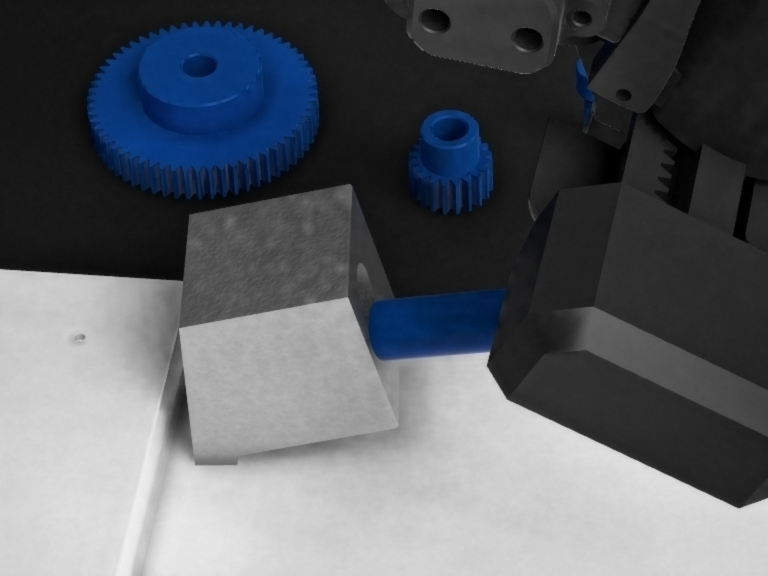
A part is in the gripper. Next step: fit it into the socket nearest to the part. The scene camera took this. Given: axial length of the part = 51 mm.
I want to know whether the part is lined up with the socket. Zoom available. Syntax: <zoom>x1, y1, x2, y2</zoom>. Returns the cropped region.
<zoom>340, 210, 560, 430</zoom>
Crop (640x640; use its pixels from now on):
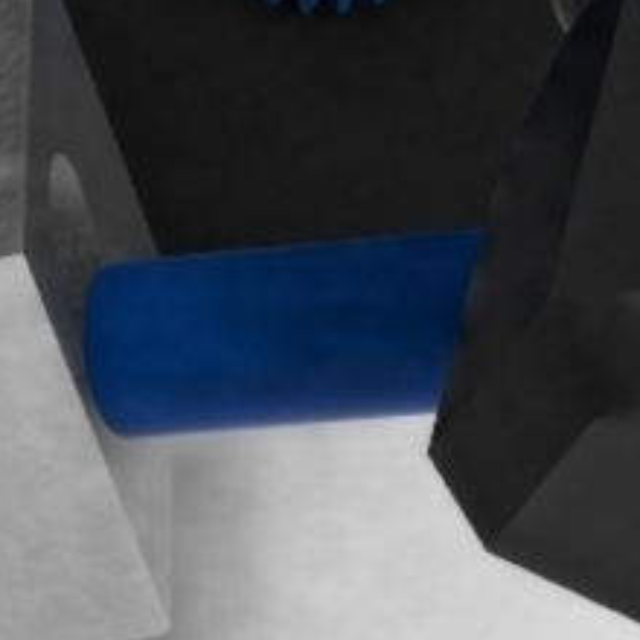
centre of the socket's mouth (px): [78, 259]
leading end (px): [110, 351]
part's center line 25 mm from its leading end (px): [400, 326]
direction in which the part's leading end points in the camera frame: [-0.92, 0.08, 0.38]
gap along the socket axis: 2 mm
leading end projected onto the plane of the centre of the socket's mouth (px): [91, 354]
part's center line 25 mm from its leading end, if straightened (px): [412, 296]

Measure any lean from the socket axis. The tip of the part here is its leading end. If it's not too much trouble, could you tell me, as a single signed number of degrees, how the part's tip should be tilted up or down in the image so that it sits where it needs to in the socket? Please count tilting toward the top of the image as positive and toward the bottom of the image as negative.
-4.9°

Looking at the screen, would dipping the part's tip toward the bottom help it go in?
Yes

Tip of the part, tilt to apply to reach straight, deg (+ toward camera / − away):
10.9°

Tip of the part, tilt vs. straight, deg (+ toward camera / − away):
-10.9°

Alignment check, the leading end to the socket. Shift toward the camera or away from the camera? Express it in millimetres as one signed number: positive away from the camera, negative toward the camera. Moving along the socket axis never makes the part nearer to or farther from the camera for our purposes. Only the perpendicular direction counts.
2

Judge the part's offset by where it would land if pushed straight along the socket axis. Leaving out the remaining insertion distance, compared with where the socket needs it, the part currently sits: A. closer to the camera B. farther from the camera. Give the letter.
A
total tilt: 11.9 degrees
